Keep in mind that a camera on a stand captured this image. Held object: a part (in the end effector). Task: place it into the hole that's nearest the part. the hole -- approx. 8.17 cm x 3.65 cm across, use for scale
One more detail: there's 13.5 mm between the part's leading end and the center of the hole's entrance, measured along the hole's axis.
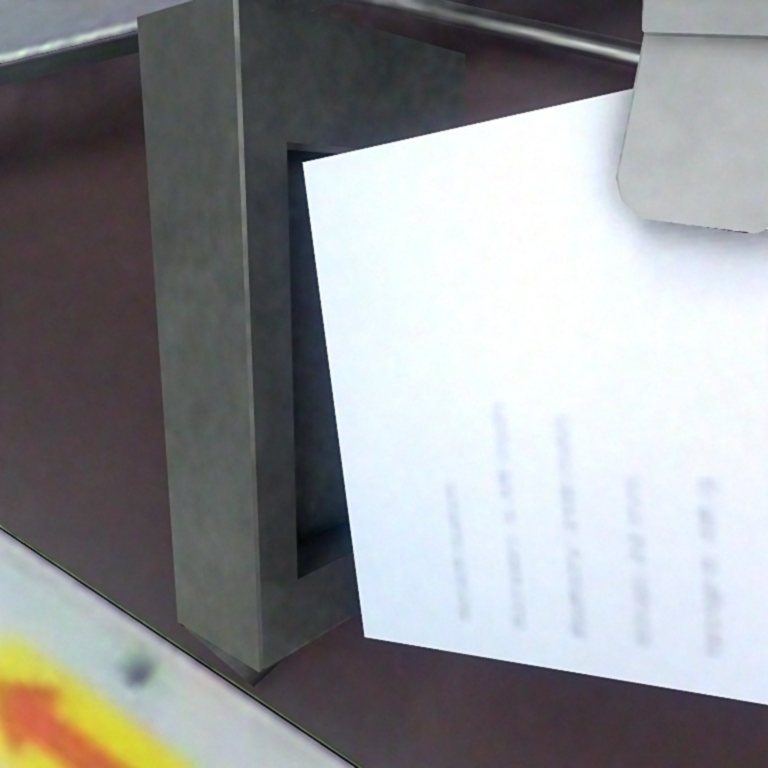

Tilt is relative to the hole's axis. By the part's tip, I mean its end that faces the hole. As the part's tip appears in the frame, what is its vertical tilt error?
Tip tilted down

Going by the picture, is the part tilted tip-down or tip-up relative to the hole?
tip-down

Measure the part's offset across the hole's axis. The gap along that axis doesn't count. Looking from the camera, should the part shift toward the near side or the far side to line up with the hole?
Far side

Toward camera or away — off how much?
6.8 mm toward the camera.

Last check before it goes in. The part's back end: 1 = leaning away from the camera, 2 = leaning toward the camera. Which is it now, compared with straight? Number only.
1

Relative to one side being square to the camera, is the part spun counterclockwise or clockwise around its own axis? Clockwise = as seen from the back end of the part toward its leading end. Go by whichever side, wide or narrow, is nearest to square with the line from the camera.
Counterclockwise

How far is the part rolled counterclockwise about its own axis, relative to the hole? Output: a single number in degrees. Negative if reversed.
0
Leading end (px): (385,391)
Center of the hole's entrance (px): (359,361)
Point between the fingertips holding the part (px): (717,233)
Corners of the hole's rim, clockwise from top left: (286,141), (418,154), (413,521), (297,579)
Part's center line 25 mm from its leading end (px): (516,387)
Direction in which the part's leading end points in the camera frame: [-0.87, 0.03, 0.50]
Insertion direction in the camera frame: [-0.76, -0.15, 0.63]
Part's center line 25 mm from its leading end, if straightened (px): (503,416)
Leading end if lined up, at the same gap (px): (412,370)
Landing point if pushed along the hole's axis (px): (332,380)
